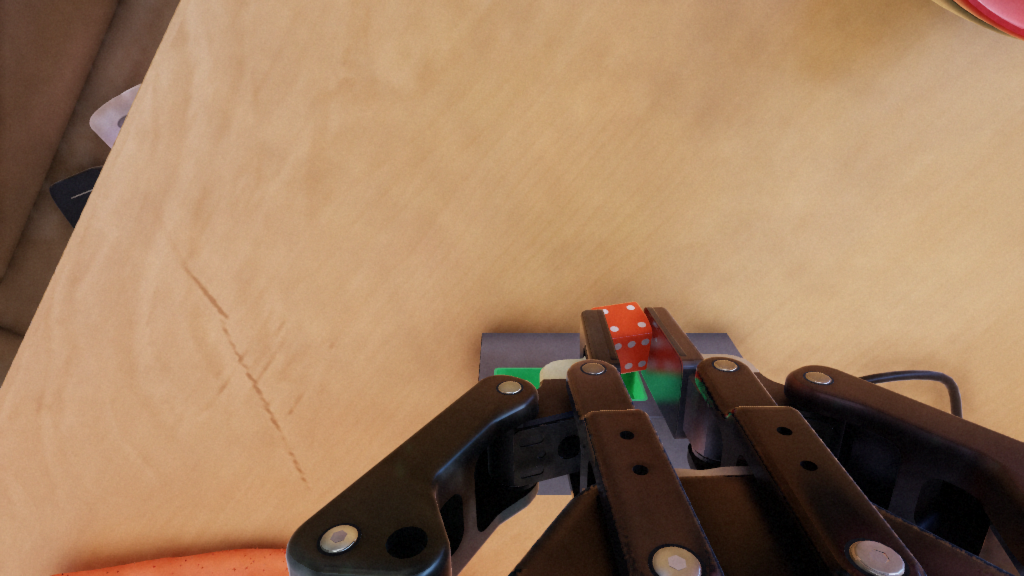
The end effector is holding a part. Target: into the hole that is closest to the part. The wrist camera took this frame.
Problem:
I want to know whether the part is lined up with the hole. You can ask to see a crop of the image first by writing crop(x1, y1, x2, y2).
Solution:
crop(560, 270, 740, 450)
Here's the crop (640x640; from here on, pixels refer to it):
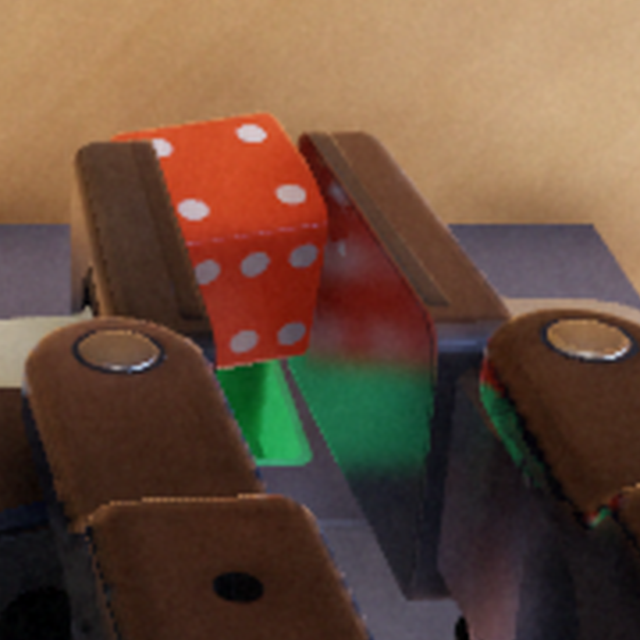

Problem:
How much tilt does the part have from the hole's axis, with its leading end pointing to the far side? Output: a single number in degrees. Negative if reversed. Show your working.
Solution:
Leading end at (205, 312)
10 mm back along its center line: (216, 221)
If it were straight, that would be at (216, 211)
The difference has a component of 9.0 px to the near side
At about 6.12 px/mm, that's 9.0 / 6.12 = 1.5 mm
Its rear end leans asin(1.5 / 10) = 9° that way, so its leading end points to the far side
Final answer: +9

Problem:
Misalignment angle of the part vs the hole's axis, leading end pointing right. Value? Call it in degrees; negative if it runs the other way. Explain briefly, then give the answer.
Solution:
Leading end at (205, 312)
10 mm back along its center line: (216, 221)
If it were straight, that would be at (216, 211)
The difference has a component of 1.4 px right
At about 12.32 px/mm, that's 1.4 / 12.32 = 0.1 mm
Its rear end leans asin(0.1 / 10) = 1° that way, so its leading end points left
Final answer: -1

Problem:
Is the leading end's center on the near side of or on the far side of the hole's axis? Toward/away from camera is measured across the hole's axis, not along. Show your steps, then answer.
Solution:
Leading end at (205, 312), hole at (196, 404)
Gap along the axis ≈ 11.9 mm
Pushed straight in, it lands at (193, 425)
Its miss has a component of 21.9 px to the near side
Scale that way ≈ 6.68 px/mm
Offset = 21.9 / 6.68 = 3.3 mm
Final answer: near side

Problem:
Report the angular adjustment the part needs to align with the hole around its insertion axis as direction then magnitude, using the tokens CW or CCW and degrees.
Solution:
CW 12

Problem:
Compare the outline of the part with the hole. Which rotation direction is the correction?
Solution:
Clockwise

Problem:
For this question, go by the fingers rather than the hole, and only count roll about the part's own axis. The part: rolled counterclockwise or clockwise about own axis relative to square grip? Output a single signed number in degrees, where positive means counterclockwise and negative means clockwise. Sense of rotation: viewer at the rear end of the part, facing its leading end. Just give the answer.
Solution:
+11

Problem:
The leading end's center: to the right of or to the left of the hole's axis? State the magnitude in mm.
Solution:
0.1 mm left
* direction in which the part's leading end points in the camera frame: [0.02, 0.82, 0.58]
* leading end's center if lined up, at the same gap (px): (208, 291)
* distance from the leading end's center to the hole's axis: 3.3 mm
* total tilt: 8 deg
